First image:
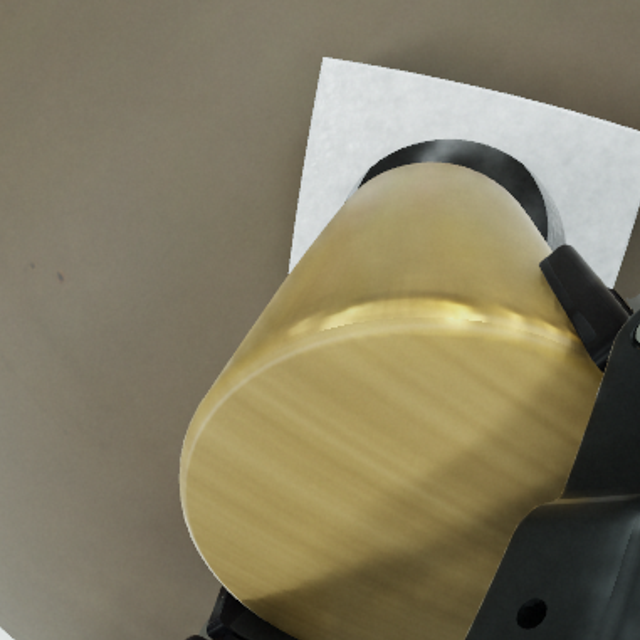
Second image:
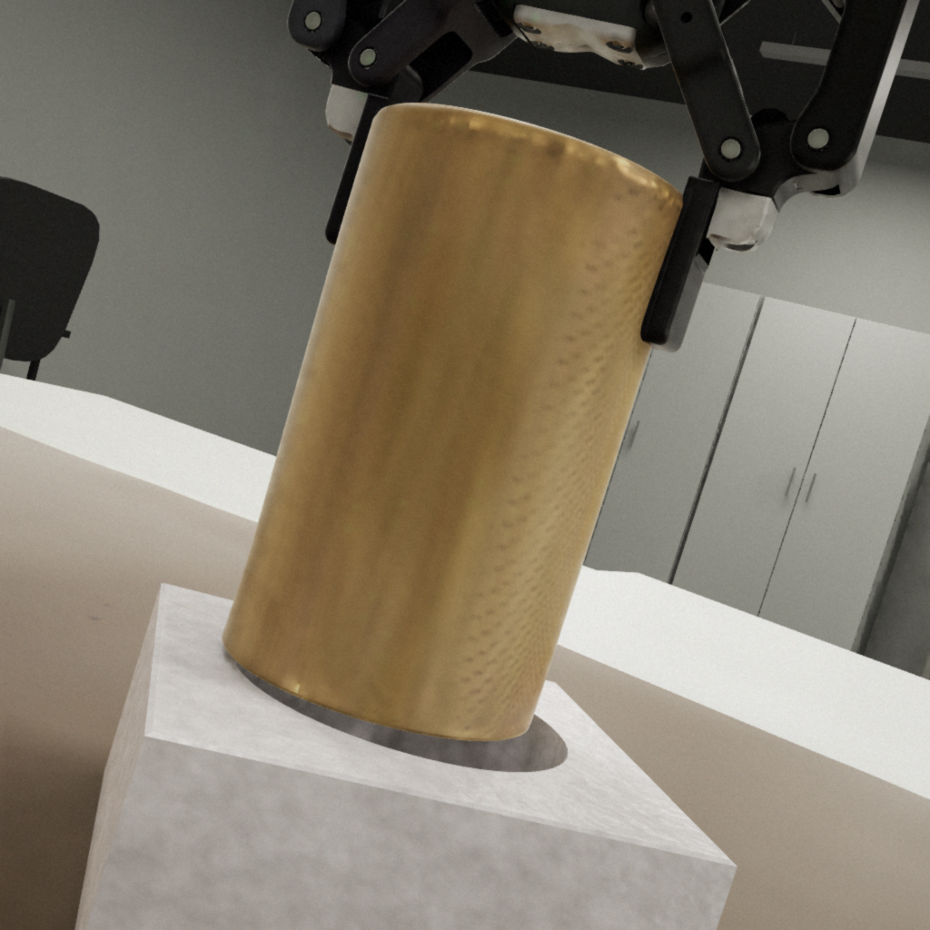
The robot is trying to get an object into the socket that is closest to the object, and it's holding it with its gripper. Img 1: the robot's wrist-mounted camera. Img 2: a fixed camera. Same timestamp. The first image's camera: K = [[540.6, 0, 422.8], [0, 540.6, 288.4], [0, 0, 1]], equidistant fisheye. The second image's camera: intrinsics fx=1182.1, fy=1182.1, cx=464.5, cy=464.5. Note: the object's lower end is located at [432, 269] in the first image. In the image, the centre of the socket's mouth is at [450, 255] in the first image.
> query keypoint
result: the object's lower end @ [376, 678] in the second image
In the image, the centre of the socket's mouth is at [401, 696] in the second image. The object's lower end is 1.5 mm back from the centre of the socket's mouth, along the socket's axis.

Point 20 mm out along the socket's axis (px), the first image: [450, 273]
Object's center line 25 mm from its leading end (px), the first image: [431, 294]
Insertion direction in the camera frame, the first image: [0.04, -0.35, 0.94]
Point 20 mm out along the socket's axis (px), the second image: [425, 619]
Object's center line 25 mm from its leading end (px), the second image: [405, 583]
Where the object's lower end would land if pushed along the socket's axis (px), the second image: [374, 684]
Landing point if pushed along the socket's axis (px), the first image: [432, 268]
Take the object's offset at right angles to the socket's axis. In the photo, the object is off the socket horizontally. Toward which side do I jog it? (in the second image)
The right side
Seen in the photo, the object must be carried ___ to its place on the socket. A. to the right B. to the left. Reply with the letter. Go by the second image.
A
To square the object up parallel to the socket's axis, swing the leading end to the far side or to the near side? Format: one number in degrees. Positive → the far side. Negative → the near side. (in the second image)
-1
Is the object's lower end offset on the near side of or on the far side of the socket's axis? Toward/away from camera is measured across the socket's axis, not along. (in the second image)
Far side
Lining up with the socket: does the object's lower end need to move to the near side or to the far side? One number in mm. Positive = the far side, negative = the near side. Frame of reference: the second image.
-4
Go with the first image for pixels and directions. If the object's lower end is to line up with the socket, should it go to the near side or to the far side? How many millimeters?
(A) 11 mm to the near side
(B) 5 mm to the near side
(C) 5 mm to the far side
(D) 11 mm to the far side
B
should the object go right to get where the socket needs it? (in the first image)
yes
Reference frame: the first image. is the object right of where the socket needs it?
no
